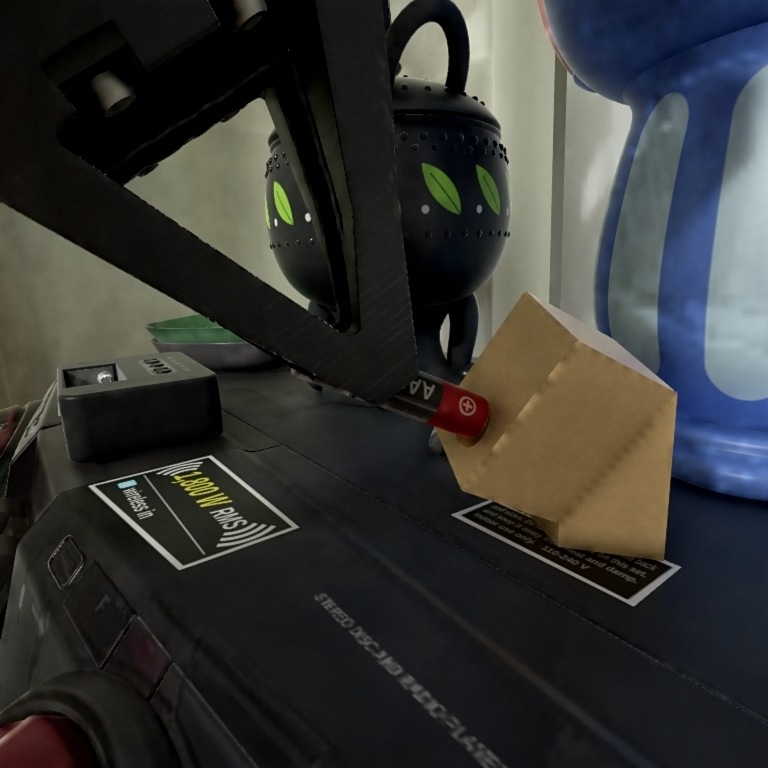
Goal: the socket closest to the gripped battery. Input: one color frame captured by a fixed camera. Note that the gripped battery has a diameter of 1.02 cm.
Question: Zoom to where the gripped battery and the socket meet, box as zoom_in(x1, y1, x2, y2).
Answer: zoom_in(350, 330, 550, 530)
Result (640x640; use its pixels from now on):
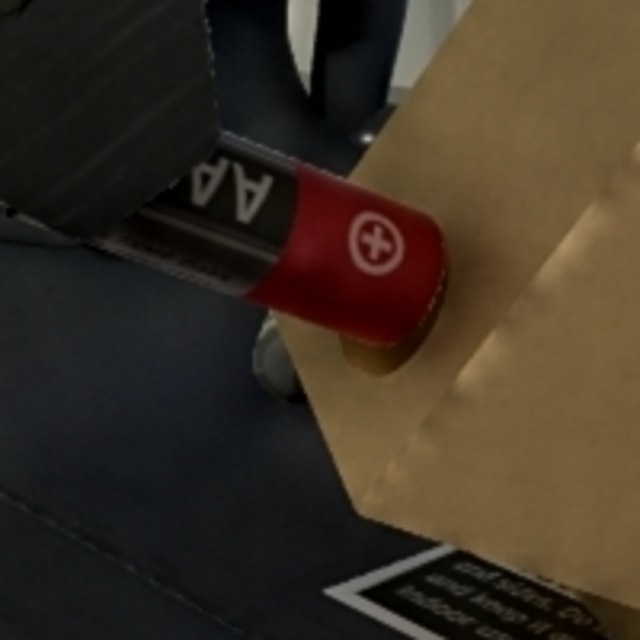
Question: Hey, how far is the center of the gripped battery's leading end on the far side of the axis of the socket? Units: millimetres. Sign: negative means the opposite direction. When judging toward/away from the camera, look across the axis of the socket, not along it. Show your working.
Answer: Leading end at (417, 285), socket at (392, 294)
Gap along the axis ≈ 0.6 mm
Pushed straight in, it lands at (424, 288)
Its miss has a component of 26.8 px to the near side
Scale that way ≈ 7.72 px/mm
Offset = 26.8 / 7.72 = 3.5 mm
So: -3.5
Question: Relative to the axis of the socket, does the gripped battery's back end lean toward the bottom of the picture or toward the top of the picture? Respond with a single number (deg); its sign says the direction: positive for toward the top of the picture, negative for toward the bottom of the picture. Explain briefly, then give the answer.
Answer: Leading end at (417, 285)
20 mm back along its center line: (179, 195)
If it were straight, that would be at (183, 189)
The difference has a component of 7.0 px toward the bottom of the picture
At about 14.91 px/mm, that's 7.0 / 14.91 = 0.5 mm
Its back end leans asin(0.5 / 20) = 1° that way, so its leading end points toward the top of the picture
So: -1
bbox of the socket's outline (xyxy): [339, 213, 449, 378]
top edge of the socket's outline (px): (425, 214)
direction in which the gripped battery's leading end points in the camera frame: [0.87, 0.33, 0.37]
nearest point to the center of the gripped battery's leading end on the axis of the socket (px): (385, 292)
